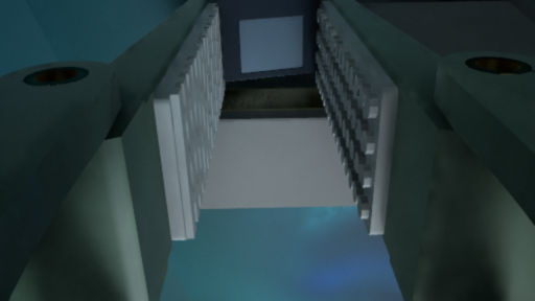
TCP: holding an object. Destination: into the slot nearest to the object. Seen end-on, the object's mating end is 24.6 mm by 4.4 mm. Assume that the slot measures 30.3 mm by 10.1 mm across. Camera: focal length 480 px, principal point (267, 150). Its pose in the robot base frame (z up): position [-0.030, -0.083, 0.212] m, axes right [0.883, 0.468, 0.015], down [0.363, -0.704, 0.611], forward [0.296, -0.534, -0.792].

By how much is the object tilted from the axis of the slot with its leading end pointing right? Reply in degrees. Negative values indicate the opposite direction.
+1
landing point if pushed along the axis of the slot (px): (270, 99)

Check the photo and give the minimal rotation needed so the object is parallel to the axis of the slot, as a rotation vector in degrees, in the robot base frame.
[10, 5, -1]
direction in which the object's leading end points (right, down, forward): [0.02, 0.90, 0.44]
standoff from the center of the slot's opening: 7.4 mm
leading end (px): (270, 74)

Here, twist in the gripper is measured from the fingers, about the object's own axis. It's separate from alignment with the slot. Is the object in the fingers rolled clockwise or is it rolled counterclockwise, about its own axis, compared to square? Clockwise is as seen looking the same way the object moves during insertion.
counterclockwise

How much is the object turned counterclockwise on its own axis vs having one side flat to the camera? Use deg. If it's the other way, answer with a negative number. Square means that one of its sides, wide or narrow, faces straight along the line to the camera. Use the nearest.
+16

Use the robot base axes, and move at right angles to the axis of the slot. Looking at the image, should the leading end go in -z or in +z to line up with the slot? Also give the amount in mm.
0.4 mm -z

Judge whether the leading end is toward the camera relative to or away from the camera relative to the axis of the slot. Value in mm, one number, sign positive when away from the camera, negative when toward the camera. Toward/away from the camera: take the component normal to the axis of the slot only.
-0.4
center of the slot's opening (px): (272, 98)

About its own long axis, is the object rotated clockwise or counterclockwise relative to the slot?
counterclockwise

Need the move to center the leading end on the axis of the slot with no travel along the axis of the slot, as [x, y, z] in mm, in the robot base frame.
[0.6, 0.3, -0.4]
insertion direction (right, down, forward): [0.01, 0.79, 0.61]
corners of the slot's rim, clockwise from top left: (217, 89), (327, 87), (331, 107), (214, 109)

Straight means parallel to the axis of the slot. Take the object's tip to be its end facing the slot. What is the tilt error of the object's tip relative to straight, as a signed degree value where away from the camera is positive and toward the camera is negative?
-11°

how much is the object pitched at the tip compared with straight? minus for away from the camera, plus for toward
+11°
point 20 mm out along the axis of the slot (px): (272, 27)
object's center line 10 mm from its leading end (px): (269, 35)
